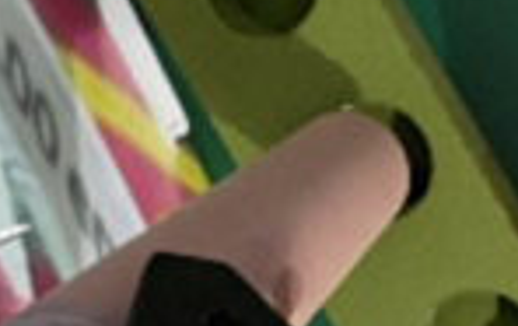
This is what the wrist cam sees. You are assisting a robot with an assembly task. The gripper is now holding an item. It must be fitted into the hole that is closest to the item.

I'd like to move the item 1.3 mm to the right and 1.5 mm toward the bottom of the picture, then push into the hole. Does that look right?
No. Swing the item's tail end 4° toward the top of the picture, pivoting on its leading end. Then make that move, and push it straight in.
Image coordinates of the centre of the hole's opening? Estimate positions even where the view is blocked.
[371, 163]
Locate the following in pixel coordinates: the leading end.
[350, 171]
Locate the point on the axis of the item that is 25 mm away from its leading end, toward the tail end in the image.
[318, 199]
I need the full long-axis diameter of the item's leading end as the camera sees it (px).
125
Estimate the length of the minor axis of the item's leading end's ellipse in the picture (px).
112
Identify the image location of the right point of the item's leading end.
[410, 175]
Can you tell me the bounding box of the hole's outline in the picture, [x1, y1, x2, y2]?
[313, 102, 432, 223]
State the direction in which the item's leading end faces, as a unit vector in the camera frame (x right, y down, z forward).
[0.29, -0.26, 0.92]
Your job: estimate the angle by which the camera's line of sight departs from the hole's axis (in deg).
20
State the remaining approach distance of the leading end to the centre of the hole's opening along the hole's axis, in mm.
Hard to tell from this far: roughly 6 to 34 mm. A closer look would help.
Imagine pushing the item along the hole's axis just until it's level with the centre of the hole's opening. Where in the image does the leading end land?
[367, 158]
